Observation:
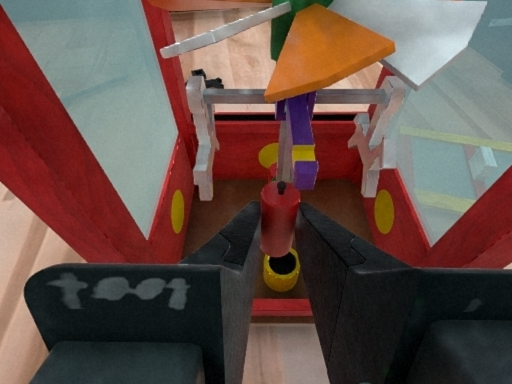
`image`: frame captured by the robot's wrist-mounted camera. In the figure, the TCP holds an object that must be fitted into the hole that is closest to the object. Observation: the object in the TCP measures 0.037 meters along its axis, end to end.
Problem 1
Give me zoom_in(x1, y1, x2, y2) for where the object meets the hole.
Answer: zoom_in(160, 160, 370, 370)
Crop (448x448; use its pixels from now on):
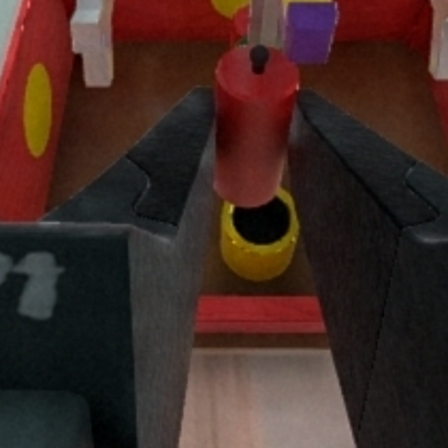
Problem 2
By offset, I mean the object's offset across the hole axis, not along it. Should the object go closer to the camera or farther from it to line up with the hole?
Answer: Farther
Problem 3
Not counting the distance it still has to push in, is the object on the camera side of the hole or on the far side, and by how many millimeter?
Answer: On the camera side, 8.0 mm.
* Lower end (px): (245, 179)
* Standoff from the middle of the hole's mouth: 32.3 mm
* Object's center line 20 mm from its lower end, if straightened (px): (250, 124)
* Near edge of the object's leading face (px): (241, 208)
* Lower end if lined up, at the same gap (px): (270, 148)
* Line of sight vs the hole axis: 26 degrees
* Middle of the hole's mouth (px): (260, 216)
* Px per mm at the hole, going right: 4.0
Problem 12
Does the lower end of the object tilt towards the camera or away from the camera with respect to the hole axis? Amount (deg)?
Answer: 6 degrees towards
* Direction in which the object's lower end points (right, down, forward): [-0.02, 0.71, 0.71]
